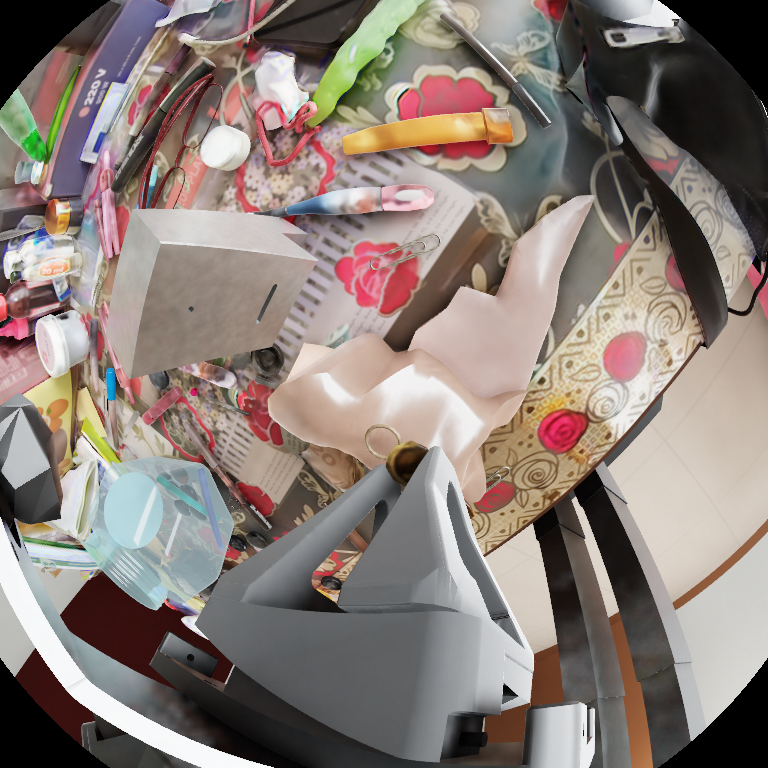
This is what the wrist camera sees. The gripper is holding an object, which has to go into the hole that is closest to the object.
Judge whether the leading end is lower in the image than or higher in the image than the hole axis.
Lower
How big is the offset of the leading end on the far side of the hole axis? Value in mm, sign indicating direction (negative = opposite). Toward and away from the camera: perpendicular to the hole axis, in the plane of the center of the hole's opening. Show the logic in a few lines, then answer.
Leading end at (368, 429), hole at (266, 304)
Gap along the axis ≈ 72.1 mm
Pushed straight in, it lands at (252, 319)
Its miss has a component of 0.2 px to the near side
Scale that way ≈ 1.21 px/mm
Offset = 0.2 / 1.21 = 0.2 mm
Answer: -0.2
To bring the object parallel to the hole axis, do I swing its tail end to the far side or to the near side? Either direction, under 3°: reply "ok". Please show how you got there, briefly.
If it were straight, the object would be seen about 84° from end-on
It's seen about 88° from end-on
Its tail end leans 88 - 84 = 4° to the far side, so its leading end points to the near side
Answer: Near side
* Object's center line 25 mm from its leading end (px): (416, 470)
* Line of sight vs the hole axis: 56°
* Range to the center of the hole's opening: 15.2 cm
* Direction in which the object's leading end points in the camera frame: [-0.76, -0.65, 0.09]
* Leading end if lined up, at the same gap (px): (383, 411)
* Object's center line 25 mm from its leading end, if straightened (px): (416, 472)
